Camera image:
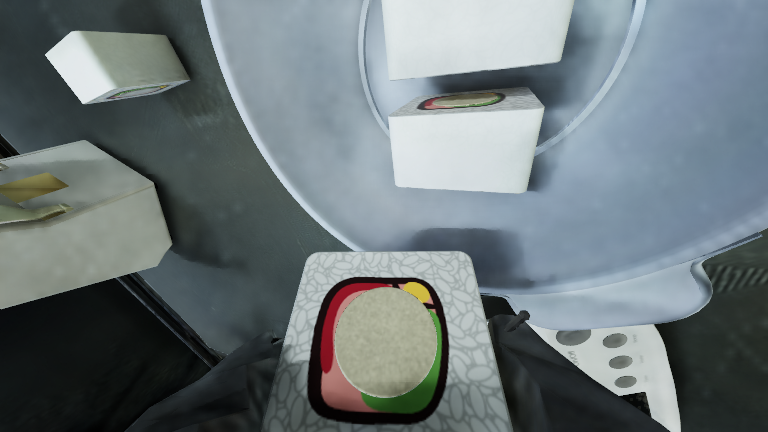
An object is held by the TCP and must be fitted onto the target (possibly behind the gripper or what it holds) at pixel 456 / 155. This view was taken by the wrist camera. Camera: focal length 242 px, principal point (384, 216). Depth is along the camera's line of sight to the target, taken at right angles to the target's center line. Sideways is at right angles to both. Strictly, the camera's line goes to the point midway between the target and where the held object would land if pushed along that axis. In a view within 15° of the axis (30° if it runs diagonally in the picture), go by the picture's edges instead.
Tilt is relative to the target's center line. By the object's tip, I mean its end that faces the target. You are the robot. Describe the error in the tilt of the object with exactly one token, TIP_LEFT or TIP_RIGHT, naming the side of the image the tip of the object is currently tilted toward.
TIP_LEFT
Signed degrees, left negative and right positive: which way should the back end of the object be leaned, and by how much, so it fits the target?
-22°
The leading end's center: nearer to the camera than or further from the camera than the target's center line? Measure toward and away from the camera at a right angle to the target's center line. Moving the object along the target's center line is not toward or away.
Further
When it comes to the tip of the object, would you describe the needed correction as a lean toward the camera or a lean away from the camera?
Away
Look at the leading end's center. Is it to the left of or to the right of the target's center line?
Left
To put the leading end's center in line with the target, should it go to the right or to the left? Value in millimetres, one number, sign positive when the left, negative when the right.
-10.0
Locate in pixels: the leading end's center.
(387, 203)
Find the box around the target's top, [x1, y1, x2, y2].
[388, 106, 543, 194]
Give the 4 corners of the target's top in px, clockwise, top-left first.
(388, 116), (543, 106), (525, 194), (396, 188)
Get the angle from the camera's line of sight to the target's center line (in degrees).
20°
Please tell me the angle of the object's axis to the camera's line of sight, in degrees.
45°
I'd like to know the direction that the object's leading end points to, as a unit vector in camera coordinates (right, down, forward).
[0.03, -0.74, 0.67]
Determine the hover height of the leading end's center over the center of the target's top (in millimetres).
10.6 mm
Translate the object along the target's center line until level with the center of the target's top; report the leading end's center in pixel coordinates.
(399, 186)
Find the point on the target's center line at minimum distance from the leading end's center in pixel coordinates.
(450, 171)
